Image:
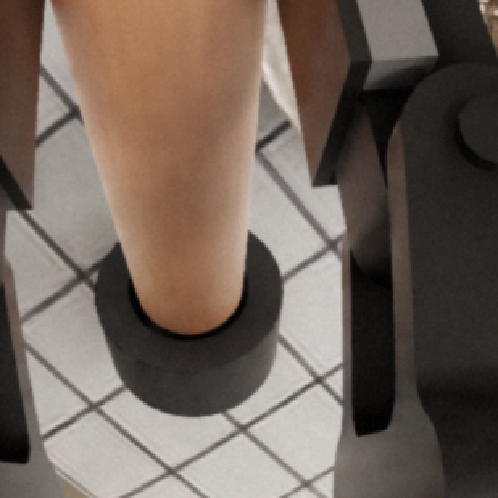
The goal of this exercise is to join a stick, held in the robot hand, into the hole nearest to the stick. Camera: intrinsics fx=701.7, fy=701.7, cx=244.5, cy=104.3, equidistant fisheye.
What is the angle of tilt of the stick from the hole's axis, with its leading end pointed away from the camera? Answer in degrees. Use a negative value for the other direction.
12
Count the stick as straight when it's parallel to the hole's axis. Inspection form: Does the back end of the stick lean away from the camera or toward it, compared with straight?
The back end leans 12° toward the camera.
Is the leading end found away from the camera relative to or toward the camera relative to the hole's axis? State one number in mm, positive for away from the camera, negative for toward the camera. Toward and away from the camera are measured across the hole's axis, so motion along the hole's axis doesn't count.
-2.2
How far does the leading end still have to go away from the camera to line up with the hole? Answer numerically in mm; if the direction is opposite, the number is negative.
2.2
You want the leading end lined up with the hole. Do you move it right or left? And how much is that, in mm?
left, 0.4 mm
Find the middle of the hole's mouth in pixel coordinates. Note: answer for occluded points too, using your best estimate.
(188, 287)
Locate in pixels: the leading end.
(189, 286)
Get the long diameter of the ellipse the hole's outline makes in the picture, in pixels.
121 px
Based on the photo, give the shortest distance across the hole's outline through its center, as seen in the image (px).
102 px
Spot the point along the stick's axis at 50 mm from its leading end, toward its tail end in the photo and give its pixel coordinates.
(179, 197)
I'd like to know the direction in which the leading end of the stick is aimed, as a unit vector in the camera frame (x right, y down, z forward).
[-0.03, 0.56, 0.83]
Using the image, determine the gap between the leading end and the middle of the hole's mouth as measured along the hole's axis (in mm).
3.9 mm
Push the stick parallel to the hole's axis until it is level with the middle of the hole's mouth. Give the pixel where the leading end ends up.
(190, 294)
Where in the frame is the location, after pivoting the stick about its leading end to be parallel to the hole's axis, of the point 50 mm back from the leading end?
(178, 153)
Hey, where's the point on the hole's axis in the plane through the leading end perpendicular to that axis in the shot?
(187, 279)
